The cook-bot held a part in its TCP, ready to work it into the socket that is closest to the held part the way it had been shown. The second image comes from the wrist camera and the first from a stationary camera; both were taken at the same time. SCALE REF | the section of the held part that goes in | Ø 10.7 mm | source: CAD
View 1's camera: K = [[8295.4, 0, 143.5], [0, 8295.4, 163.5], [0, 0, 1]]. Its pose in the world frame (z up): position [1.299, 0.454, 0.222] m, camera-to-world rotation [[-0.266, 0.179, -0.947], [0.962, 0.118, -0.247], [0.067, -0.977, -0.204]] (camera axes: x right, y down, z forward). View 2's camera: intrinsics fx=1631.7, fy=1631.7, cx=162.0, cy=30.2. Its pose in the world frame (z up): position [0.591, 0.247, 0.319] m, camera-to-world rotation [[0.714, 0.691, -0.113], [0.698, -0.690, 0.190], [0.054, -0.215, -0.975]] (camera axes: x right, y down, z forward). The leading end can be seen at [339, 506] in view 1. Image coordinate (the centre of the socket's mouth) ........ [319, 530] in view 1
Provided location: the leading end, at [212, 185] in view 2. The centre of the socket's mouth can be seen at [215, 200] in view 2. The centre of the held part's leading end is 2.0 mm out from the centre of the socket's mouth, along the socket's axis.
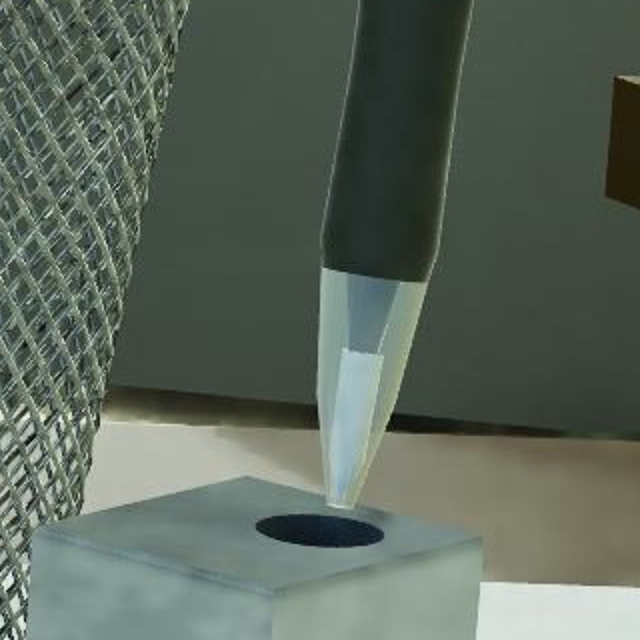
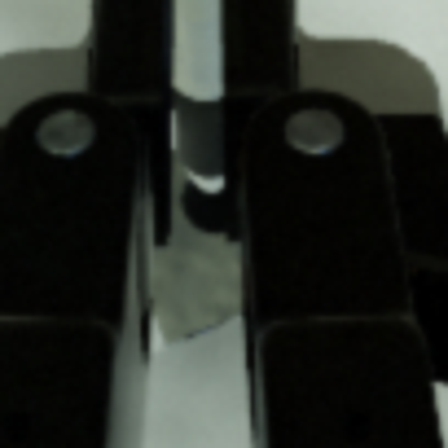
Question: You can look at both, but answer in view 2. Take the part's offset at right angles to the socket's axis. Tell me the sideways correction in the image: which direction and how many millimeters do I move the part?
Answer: Right, 0.7 mm
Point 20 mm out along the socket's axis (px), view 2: [225, 186]
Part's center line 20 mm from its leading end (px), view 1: [372, 290]

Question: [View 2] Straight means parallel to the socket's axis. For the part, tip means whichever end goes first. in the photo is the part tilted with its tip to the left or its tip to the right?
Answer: right

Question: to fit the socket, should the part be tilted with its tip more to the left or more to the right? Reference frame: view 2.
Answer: left
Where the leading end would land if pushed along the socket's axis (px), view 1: [338, 527]

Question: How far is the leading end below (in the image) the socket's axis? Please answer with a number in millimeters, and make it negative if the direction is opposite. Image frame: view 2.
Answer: -2.3

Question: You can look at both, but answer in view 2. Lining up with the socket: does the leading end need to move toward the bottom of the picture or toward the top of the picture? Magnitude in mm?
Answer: 2.3 mm down
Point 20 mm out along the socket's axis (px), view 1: [335, 317]

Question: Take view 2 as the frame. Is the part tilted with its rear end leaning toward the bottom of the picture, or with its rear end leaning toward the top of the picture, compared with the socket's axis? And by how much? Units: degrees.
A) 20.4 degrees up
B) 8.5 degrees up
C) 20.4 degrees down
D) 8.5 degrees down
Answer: B

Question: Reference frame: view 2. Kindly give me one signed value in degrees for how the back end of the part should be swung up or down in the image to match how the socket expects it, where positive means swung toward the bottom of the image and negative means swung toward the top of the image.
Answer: +8.5°
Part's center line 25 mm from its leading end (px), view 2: [209, 143]
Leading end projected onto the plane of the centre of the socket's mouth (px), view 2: [211, 186]
